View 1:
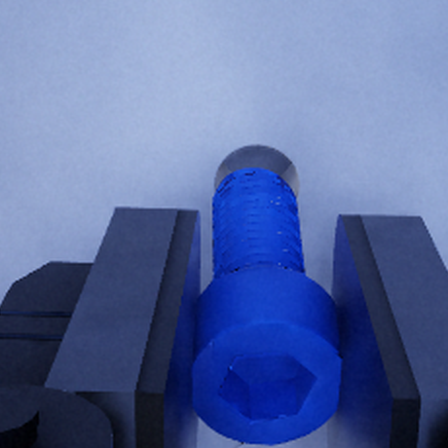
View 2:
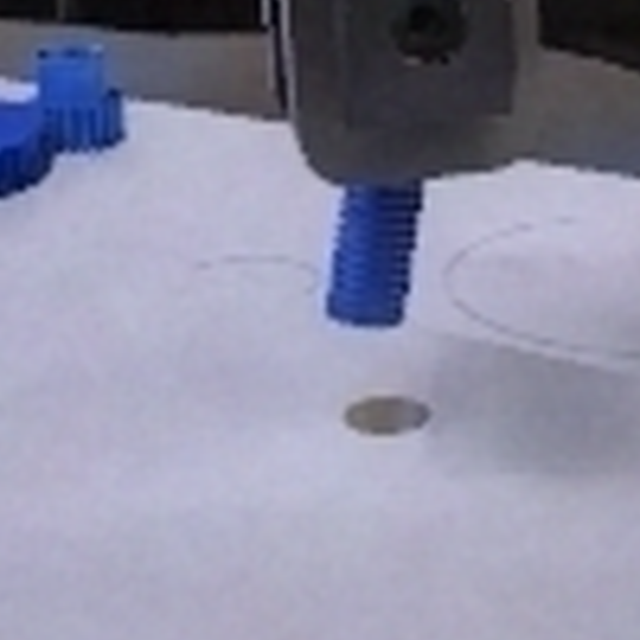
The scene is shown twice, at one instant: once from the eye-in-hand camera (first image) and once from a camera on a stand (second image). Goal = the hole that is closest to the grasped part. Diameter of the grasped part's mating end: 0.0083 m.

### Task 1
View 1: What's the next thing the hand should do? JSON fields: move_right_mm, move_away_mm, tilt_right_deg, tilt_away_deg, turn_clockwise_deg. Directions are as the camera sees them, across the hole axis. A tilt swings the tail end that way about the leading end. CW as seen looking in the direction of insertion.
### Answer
{"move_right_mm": 0.2, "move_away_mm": 2.1, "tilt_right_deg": -3, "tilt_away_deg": -11, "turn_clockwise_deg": 0}
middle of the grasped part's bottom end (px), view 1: [254, 203]
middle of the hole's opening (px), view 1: [257, 186]
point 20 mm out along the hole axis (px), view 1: [255, 257]
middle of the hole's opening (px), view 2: [387, 414]
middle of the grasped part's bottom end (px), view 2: [363, 316]
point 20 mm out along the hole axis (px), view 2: [382, 228]
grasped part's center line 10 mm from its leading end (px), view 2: [378, 219]
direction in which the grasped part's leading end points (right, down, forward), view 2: [-0.16, 0.98, 0.15]
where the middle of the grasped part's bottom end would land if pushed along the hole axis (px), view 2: [367, 417]
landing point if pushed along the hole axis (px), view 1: [255, 167]
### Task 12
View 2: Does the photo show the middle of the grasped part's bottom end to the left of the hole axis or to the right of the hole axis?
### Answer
left
